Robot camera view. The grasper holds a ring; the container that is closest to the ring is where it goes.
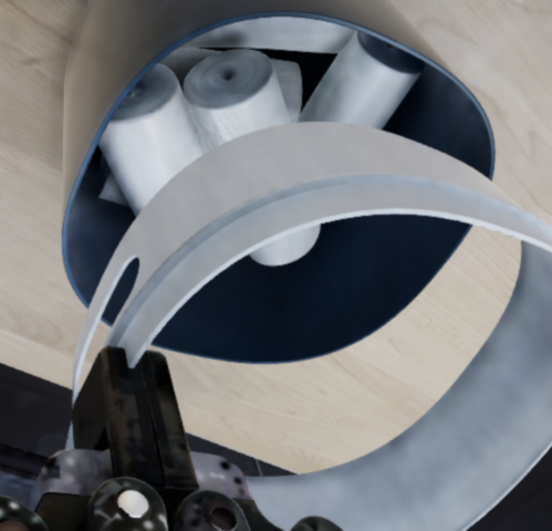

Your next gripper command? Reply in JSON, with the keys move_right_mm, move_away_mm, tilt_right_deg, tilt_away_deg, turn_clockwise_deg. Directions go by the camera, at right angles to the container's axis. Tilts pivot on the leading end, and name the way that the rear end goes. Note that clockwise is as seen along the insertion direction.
{"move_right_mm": 4.4, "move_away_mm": -6.9, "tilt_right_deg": -4, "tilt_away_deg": 4, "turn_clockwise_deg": 0}

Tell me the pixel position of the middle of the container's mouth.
(286, 221)

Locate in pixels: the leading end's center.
(310, 331)

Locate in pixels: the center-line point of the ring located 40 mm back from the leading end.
(359, 437)

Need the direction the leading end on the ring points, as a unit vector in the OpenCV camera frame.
[-0.30, -0.59, 0.75]

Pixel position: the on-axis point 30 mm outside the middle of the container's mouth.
(309, 284)

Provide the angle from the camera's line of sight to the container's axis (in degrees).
41°

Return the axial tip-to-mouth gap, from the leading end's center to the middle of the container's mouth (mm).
41.6 mm

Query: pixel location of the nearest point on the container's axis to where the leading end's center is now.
(319, 311)

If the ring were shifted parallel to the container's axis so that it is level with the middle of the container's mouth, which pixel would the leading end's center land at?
(278, 240)
